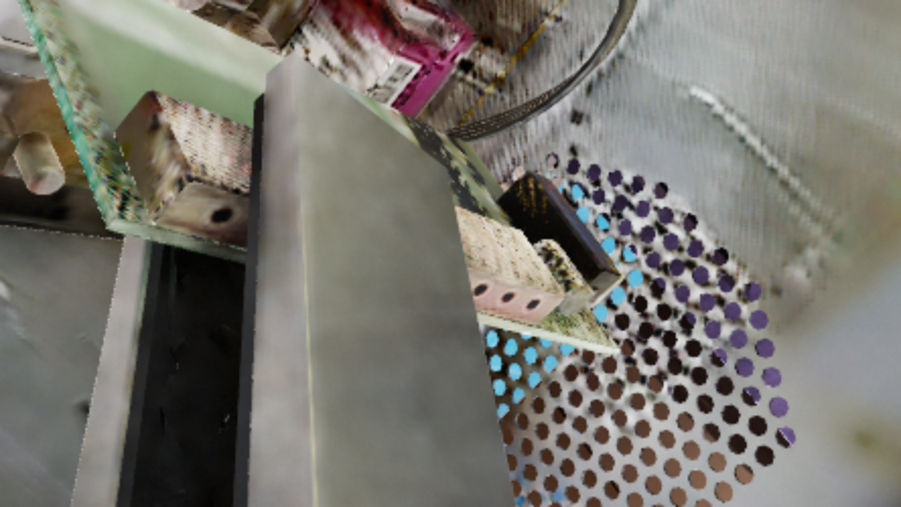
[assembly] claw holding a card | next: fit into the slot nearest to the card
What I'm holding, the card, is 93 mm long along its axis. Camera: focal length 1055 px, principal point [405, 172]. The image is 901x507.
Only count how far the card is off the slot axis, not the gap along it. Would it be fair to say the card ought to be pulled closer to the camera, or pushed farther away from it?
pushed
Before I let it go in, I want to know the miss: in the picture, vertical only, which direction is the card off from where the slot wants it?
Down
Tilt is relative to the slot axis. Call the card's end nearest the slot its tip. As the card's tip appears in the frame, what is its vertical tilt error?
Tip tilted down
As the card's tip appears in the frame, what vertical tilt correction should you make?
Tip tilted up
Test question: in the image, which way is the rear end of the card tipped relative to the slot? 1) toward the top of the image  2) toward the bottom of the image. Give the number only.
1
